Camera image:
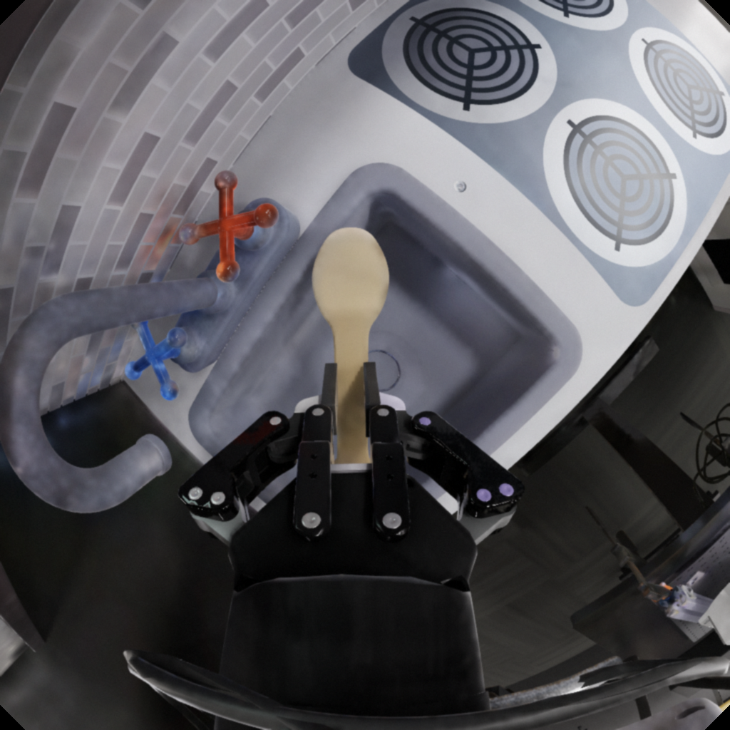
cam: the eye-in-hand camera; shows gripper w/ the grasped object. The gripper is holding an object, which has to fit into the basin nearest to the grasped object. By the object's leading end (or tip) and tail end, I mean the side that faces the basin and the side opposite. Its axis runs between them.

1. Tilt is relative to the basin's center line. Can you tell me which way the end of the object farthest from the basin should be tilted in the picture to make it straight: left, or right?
Left
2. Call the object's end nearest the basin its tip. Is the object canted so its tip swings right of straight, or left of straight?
Left
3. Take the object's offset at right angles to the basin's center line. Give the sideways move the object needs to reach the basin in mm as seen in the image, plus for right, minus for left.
-2.8 mm
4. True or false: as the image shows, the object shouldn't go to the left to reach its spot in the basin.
False
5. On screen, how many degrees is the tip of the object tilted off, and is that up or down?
8°, down
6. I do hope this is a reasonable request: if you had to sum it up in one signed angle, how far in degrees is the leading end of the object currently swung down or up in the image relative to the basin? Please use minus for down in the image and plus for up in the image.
-8°
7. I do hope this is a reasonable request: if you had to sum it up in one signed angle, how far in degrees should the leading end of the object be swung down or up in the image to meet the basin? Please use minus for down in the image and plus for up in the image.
+8°
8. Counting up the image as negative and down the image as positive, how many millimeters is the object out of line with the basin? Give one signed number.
-25.1 mm
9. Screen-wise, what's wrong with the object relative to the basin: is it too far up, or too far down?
It's too far up on the screen.
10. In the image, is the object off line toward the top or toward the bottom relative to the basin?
Toward the top
